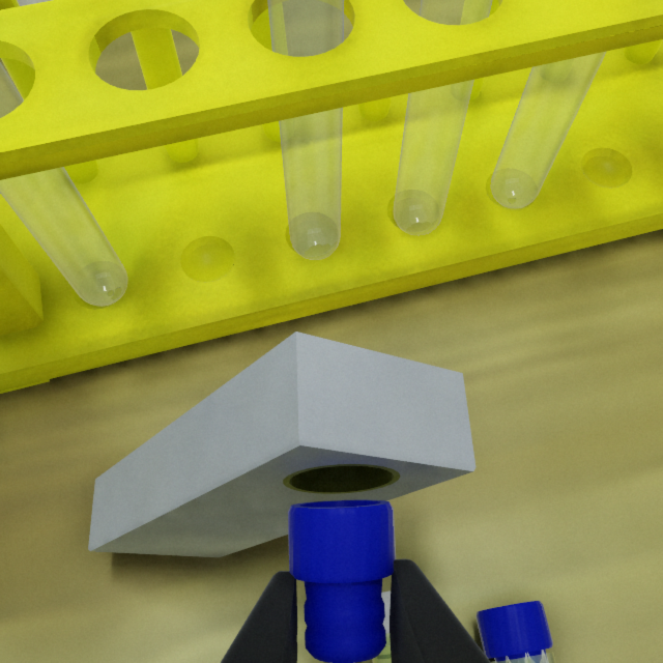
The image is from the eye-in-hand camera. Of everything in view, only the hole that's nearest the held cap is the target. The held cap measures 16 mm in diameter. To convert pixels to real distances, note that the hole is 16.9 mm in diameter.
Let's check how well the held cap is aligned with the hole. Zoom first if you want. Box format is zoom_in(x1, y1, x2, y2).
zoom_in(210, 373, 500, 663)
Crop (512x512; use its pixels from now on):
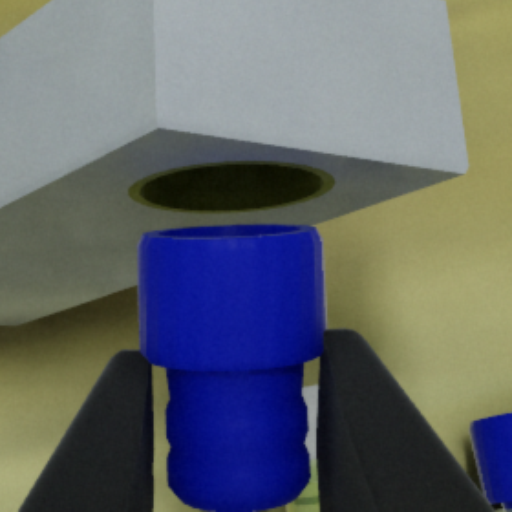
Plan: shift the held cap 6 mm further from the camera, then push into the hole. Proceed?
No. Tilt the held cap's rear end 16° nearer to the camera, pivoting on its leading end. Then make that move, and slide it straight in.
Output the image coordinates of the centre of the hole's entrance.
[231, 189]
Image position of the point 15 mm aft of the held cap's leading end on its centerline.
[236, 413]
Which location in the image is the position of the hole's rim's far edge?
[232, 210]
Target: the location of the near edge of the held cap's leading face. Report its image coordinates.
[229, 238]
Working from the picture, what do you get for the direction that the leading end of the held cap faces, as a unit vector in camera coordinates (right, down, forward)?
[-0.04, -0.99, 0.17]
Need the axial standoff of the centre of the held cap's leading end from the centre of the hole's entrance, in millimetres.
5
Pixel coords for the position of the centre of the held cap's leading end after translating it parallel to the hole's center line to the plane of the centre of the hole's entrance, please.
[226, 173]
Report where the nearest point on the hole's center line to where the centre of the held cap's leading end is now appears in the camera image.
[234, 244]
